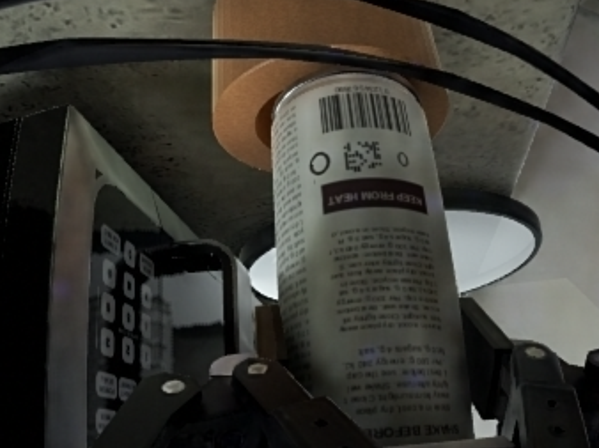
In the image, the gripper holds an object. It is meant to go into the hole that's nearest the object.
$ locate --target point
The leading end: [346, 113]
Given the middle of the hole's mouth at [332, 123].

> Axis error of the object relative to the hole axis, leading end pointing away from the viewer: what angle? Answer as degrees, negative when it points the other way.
4
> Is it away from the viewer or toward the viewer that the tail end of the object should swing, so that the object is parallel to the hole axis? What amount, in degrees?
4 degrees away
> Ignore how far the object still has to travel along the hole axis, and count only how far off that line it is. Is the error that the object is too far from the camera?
No
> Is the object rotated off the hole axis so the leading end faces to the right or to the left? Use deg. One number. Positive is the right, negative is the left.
0
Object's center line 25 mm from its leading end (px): [354, 173]
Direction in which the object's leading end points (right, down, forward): [-0.03, -0.94, 0.33]
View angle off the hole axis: 57 degrees
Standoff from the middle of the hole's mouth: 2 mm
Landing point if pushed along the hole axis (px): [346, 108]
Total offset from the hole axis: 11 mm
